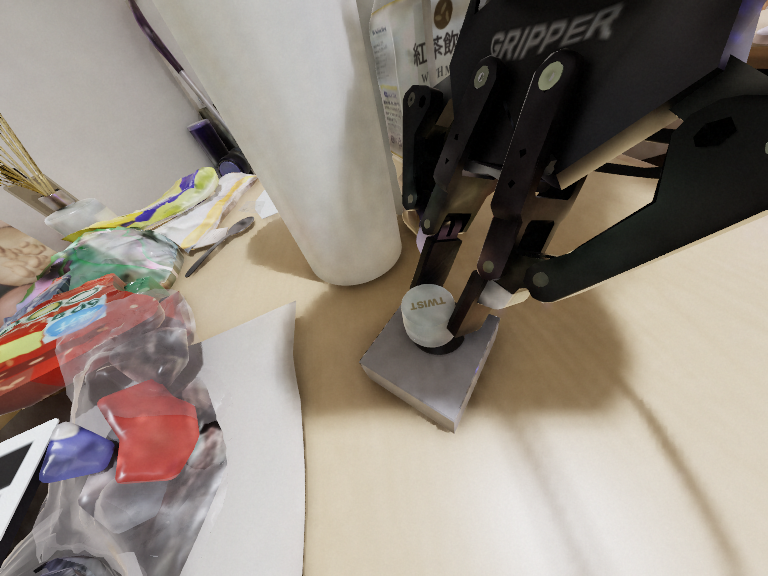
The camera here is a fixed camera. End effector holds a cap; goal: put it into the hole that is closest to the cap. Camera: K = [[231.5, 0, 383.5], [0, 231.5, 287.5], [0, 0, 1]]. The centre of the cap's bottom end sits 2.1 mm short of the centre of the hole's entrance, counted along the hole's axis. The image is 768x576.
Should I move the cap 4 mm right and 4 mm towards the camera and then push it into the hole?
No. Swing the cap's back end 4 degrees away from the camera, pivoting on its bottom. Then make that move, and push it straight in.
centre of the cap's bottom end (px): (430, 323)
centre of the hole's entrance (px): (436, 329)
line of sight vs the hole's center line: 32 degrees
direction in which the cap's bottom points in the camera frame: [0.21, 0.62, 0.76]
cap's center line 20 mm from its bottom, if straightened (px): (427, 303)
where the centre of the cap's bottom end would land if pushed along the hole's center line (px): (430, 325)
